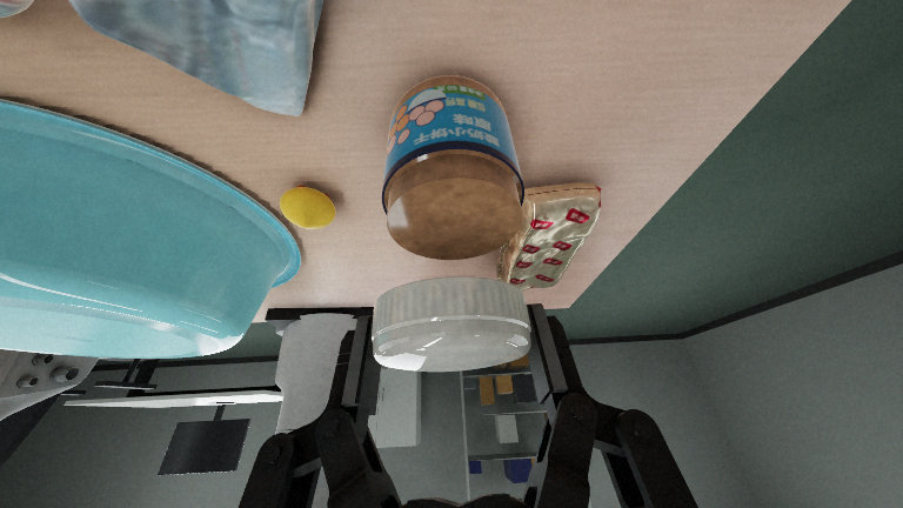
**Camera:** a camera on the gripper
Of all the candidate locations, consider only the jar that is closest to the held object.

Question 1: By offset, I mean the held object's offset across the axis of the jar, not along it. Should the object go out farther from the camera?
No
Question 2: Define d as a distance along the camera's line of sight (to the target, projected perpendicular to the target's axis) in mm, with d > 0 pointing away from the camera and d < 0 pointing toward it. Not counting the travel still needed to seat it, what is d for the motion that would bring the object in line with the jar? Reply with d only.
-22
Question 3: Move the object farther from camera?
No
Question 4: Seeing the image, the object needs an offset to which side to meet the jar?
The right
